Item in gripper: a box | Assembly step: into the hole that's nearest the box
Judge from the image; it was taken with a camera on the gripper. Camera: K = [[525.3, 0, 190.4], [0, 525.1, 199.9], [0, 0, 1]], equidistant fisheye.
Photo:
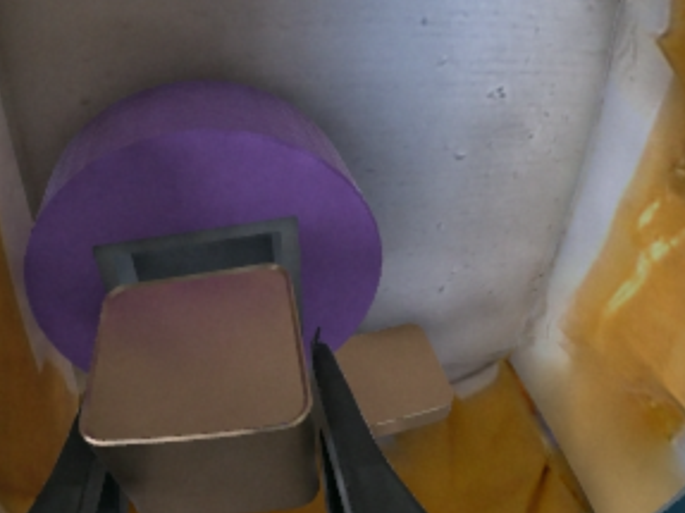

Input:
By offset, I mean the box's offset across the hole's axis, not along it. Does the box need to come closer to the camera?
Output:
No.
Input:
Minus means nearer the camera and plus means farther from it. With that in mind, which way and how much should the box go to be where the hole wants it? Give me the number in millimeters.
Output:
+4.0 mm
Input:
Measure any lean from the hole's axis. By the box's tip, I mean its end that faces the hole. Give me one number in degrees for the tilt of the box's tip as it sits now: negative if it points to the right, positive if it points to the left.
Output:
-4°
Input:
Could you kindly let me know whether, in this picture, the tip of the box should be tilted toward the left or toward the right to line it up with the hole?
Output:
The tip should be tilted toward the left.
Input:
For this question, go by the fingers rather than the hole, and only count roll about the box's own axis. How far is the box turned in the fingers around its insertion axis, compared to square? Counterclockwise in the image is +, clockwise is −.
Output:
4°
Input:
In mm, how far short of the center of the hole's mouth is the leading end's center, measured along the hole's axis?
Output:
15.3 mm
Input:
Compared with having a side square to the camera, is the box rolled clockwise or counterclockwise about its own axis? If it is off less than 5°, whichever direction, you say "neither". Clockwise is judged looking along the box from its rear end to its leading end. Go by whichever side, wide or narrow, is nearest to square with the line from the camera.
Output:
counterclockwise
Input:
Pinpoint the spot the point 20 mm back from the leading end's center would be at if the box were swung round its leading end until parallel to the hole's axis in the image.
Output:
[215, 384]
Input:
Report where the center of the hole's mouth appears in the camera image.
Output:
[206, 298]
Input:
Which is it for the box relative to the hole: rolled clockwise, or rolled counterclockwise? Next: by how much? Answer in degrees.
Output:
3° counterclockwise
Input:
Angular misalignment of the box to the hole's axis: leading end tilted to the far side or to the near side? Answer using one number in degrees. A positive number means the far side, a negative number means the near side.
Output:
-1
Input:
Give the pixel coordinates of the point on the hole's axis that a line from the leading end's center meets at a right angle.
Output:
[209, 336]
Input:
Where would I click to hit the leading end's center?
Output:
[209, 326]
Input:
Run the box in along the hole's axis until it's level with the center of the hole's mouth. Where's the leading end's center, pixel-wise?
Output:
[206, 288]
